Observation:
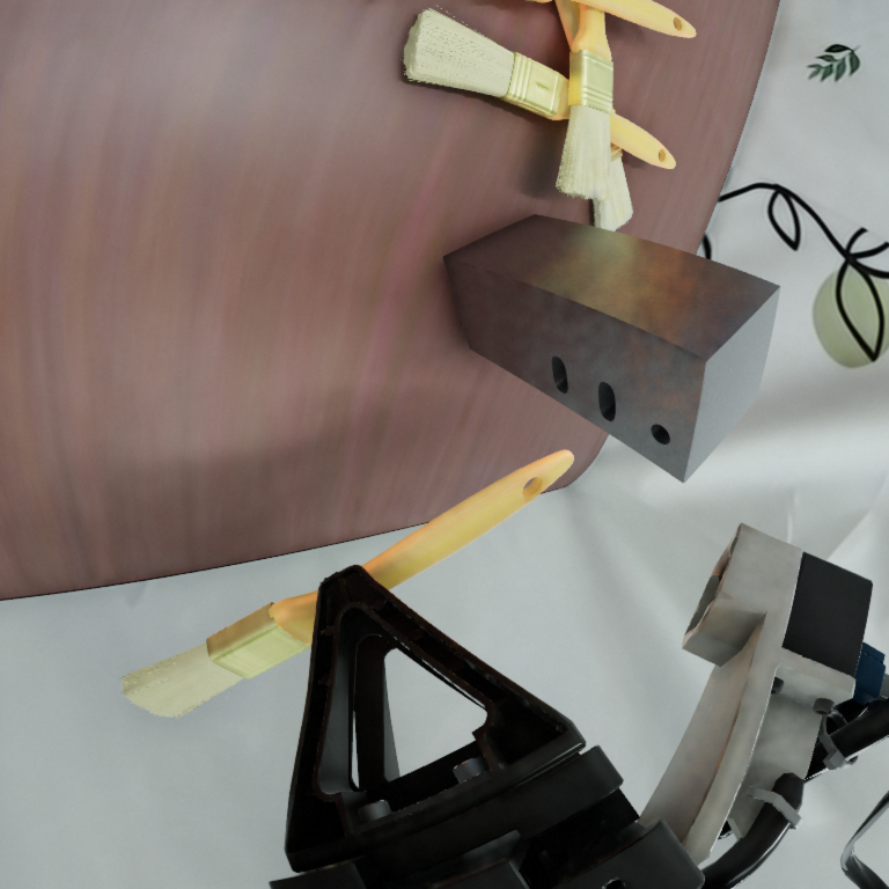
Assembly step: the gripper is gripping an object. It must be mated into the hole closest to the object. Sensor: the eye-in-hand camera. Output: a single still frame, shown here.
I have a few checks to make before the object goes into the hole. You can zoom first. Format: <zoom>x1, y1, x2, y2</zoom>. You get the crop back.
<zoom>430, 310, 700, 580</zoom>
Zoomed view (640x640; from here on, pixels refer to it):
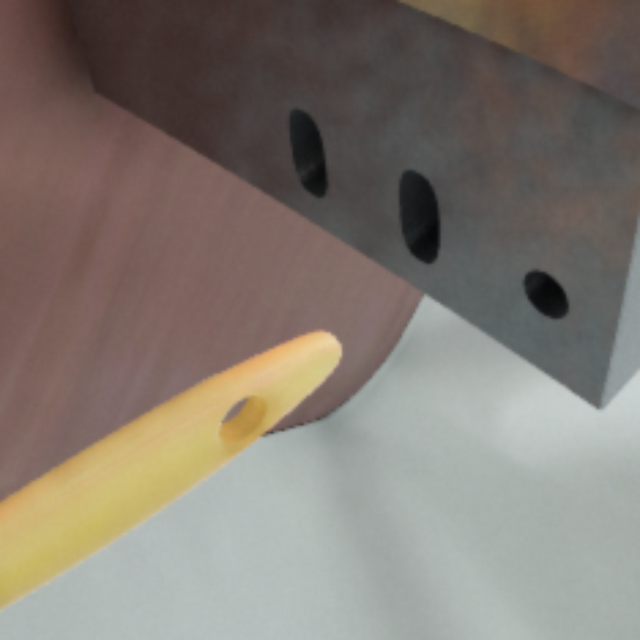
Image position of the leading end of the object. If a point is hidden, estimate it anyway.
(337, 342)
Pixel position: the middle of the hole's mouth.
(419, 218)
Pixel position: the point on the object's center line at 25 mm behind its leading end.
(186, 441)
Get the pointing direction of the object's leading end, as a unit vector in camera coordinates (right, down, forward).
[0.85, -0.51, 0.14]
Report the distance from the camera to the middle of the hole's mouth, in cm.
15.5 cm
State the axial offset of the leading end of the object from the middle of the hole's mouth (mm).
22.8
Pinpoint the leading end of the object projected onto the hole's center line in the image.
(310, 305)
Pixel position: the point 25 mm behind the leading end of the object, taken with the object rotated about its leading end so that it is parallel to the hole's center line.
(199, 453)
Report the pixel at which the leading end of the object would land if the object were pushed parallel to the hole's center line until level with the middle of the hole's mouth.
(444, 252)
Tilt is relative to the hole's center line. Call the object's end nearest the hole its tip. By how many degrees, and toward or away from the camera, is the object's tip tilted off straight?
5 degrees, toward the camera.
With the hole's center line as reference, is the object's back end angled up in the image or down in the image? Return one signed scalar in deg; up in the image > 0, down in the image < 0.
5
